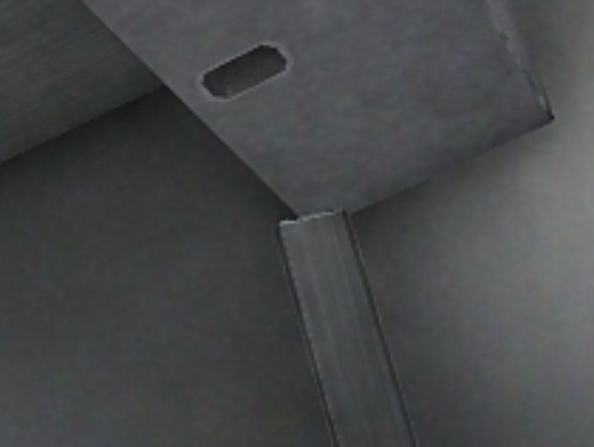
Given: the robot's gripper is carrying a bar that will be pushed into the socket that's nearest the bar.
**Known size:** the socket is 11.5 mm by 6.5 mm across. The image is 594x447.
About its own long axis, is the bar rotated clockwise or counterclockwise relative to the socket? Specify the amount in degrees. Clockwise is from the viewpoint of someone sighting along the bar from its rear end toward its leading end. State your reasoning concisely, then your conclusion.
Across its leading end, its midline runs from x=273, y=228 to x=347, y=210
Matched to the socket, that would run from x=277, y=234 to x=344, y=204
So it's rolled about 23° clockwise
Answer: 23 degrees clockwise
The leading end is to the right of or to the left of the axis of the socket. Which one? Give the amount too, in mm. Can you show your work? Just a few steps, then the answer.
Leading end at x=310, y=219, socket at x=244, y=72
Gap along the axis ≈ 23.9 mm
Pushed straight in, it lands at x=274, y=78
Its miss has a component of 28.3 px right
Scale that way ≈ 7.31 px/mm
Offset = 28.3 / 7.31 = 3.9 mm
Answer: 3.9 mm right
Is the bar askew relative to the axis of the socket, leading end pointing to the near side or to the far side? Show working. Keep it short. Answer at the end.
Leading end at x=310, y=219
30 mm back along its center line: x=370, y=428
If it were straight, that would be at x=360, y=419
The difference has a component of 12.8 px to the far side
At about 3.52 px/mm, that's 12.8 / 3.52 = 3.6 mm
Its rear end leans asin(3.6 / 30) = 7° that way, so its leading end points to the near side
Answer: near side
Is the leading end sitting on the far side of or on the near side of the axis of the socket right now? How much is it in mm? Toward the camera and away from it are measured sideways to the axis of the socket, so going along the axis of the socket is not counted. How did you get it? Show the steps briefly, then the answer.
Leading end at x=310, y=219, socket at x=244, y=72
Gap along the axis ≈ 23.9 mm
Pushed straight in, it lands at x=274, y=78
Its miss has a component of 12.3 px to the far side
Scale that way ≈ 4.84 px/mm
Offset = 12.3 / 4.84 = 2.5 mm
Answer: 2.5 mm to the far side
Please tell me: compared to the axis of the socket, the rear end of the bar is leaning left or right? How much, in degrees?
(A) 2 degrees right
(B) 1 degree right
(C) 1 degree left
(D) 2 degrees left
A
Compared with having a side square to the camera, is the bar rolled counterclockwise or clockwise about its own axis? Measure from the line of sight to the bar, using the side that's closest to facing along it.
clockwise
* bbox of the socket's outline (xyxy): [201, 45, 287, 98]
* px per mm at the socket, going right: 7.4
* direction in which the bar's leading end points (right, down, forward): [-0.27, -0.91, 0.30]
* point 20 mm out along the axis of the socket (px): x=272, y=190
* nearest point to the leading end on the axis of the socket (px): x=278, y=215
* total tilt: 7 degrees
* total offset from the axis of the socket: 4.6 mm
